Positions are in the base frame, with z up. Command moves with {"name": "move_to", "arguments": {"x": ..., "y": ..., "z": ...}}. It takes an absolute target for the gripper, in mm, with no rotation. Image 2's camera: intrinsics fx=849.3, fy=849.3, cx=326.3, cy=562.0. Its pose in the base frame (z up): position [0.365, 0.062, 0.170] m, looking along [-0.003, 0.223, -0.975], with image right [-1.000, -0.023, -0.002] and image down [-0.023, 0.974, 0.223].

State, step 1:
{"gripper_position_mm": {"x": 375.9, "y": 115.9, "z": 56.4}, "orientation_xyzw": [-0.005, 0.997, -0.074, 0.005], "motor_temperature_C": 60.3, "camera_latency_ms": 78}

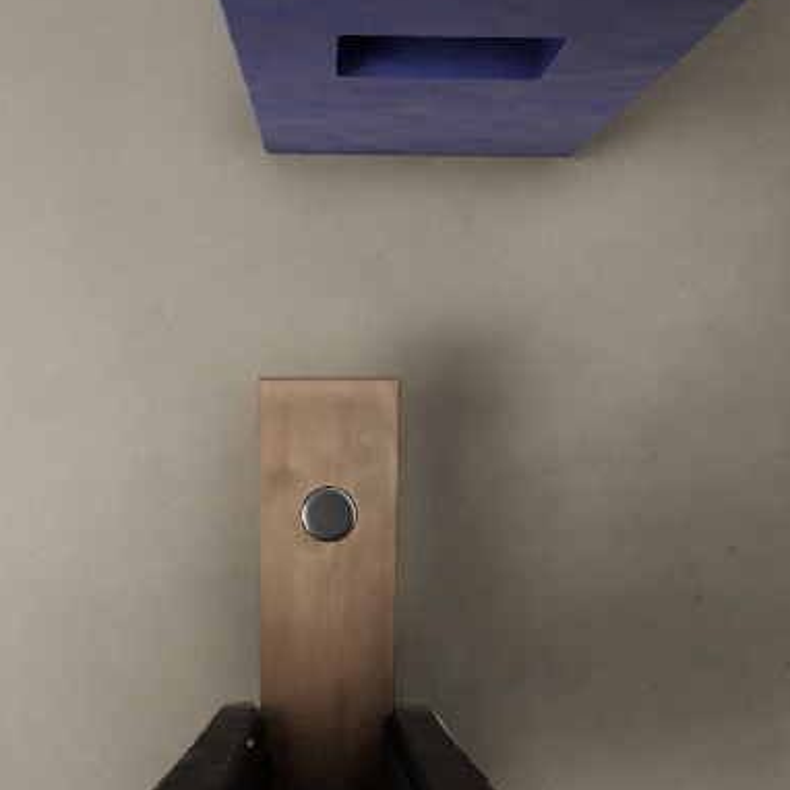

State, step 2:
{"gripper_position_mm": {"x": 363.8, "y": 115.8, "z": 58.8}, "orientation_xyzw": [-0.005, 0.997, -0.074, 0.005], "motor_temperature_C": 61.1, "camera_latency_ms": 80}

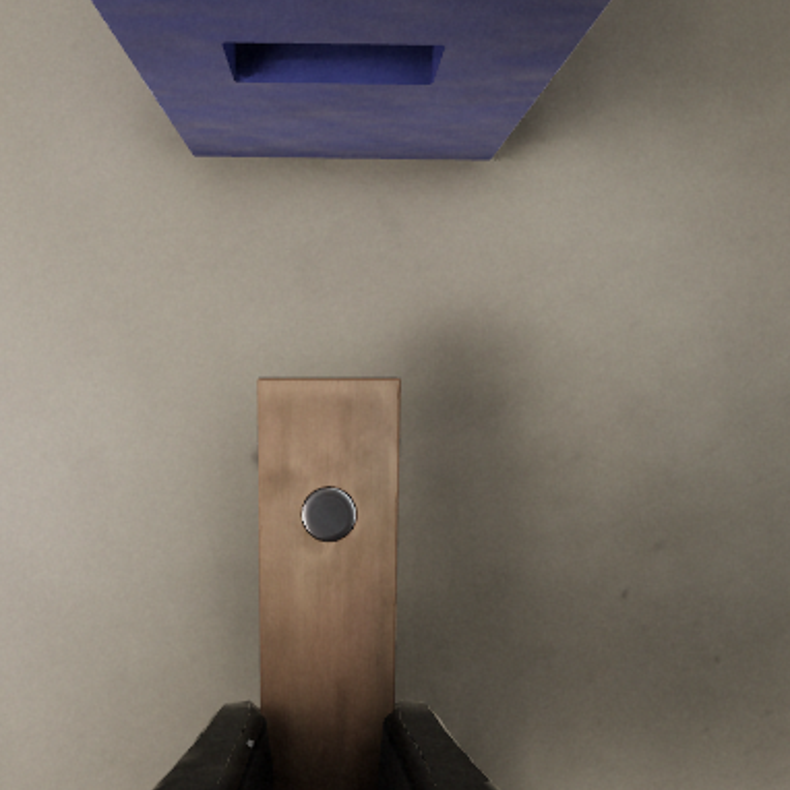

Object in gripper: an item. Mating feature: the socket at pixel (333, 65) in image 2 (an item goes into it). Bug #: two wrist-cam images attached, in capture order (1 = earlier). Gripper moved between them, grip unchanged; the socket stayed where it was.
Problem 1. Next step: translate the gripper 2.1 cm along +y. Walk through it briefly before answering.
Now at {"x": 363.8, "y": 115.8, "z": 58.8}
Move by {"x": 0.0, "y": 21.0, "z": 0.0}
x: 363.8 + 0.0 = 363.8
y: 115.8 + 21.0 = 136.8
z: 58.8 + 0.0 = 58.8
=> {"name": "move_to", "arguments": {"x": 363.8, "y": 136.8, "z": 58.8}}
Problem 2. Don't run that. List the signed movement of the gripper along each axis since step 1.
{"x": -12.1, "y": -0.1, "z": 2.4}
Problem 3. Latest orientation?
[-0.005, 0.997, -0.074, 0.005]
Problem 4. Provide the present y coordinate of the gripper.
115.8
